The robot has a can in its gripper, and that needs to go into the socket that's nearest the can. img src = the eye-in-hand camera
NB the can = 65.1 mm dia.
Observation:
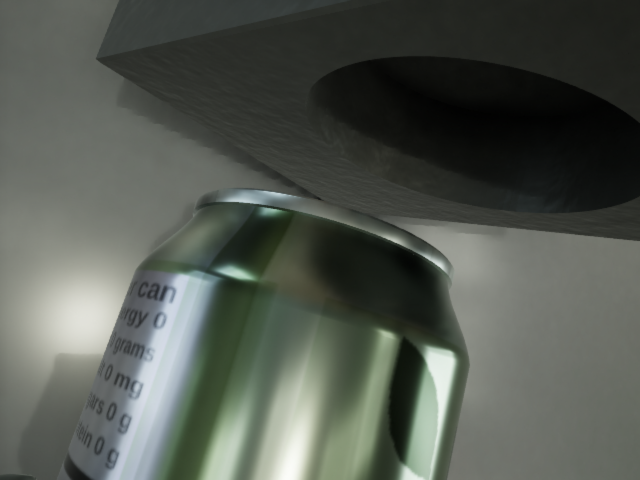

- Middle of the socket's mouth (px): (465, 153)
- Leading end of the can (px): (323, 243)
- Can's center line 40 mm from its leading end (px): (266, 443)
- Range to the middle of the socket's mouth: 11.7 cm
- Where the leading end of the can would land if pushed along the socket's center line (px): (360, 122)
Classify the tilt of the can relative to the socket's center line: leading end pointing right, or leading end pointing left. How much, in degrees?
Left, 1.4°
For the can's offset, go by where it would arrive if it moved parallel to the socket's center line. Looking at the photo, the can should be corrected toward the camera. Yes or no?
No
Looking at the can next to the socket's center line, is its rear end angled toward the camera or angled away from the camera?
Toward
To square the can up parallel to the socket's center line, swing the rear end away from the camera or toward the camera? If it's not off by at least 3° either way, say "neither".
Away
